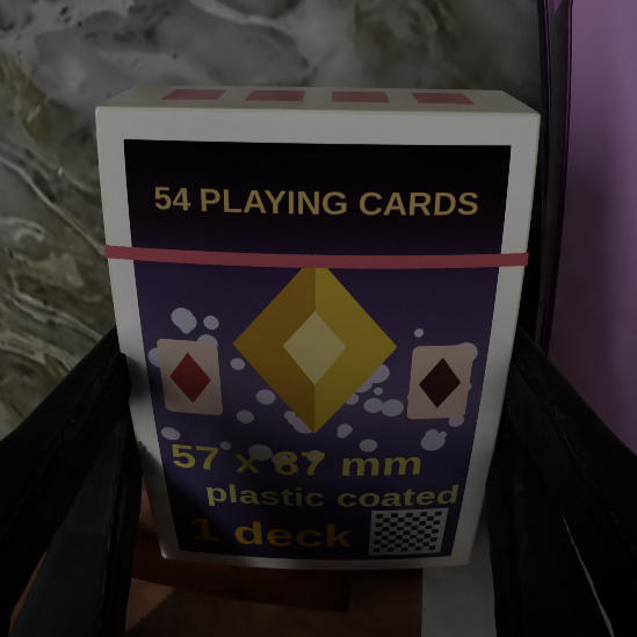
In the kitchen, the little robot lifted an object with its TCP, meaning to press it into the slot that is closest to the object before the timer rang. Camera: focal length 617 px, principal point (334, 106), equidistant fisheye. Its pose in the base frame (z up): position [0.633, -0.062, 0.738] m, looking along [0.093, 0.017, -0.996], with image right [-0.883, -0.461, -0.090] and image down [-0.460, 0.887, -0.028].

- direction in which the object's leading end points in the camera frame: [-0.02, 0.98, 0.18]

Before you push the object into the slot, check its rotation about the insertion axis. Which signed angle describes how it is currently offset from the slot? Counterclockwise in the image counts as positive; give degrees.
+6°

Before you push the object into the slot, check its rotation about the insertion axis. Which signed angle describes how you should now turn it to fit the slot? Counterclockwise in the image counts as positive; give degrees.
-6°

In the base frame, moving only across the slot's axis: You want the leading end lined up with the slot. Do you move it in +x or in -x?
+x

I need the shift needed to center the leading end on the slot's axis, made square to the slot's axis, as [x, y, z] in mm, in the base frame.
[21.9, 11.7, 2.4]
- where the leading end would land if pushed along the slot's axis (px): (316, 549)
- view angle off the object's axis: 40 deg
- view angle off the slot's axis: 35 deg

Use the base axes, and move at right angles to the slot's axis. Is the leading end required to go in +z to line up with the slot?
yes

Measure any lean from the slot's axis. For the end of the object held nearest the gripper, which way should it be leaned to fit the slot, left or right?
left

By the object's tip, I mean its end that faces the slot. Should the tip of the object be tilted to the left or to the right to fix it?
The tip should be tilted to the right.

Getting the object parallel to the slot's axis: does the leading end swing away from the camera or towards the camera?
away
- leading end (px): (315, 535)

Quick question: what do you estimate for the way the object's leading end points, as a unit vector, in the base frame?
[-0.42, 0.88, -0.21]
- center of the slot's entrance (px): (199, 544)
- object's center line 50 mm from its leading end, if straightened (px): (307, 357)
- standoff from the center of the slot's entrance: 5.5 mm
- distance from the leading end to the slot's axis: 24.9 mm
